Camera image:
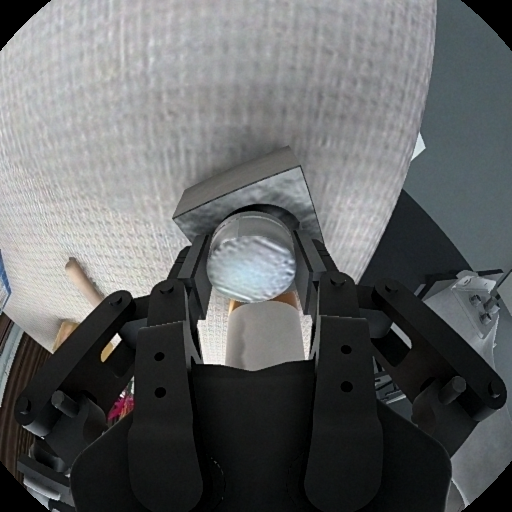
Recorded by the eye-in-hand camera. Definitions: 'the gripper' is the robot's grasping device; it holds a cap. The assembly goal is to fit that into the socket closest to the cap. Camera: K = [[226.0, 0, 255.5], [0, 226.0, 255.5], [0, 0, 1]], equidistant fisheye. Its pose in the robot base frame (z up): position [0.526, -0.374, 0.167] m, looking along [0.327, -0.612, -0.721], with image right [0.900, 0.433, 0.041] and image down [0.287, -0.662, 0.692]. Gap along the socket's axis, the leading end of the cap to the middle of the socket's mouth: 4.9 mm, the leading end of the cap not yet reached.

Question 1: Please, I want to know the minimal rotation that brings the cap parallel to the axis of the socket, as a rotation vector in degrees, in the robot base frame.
[6, 3, 0]
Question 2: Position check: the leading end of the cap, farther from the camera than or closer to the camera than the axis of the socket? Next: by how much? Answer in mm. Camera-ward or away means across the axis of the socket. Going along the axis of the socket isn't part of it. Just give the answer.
Closer, 0.4 mm
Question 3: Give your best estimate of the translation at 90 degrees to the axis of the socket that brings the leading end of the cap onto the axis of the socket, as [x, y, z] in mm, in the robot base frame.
[3.9, 1.6, 0.0]
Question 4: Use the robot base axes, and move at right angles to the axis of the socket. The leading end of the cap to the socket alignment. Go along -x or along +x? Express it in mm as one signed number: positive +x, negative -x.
3.9
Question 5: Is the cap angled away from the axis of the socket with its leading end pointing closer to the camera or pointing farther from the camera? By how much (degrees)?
Farther, 7°
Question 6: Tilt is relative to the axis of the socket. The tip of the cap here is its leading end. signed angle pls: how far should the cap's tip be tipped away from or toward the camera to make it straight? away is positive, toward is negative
-7°
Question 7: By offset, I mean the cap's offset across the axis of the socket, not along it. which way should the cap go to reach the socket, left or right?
right
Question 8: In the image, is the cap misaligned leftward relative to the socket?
Yes
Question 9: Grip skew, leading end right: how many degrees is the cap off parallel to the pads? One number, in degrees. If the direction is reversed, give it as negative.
0
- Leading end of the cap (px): [252, 248]
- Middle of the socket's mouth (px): [259, 241]
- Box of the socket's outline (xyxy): [215, 203, 303, 271]
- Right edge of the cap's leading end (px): [292, 245]
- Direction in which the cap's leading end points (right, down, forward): [-0.03, -0.61, 0.79]
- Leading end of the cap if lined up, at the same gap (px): [260, 248]
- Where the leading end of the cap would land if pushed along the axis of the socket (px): [251, 241]
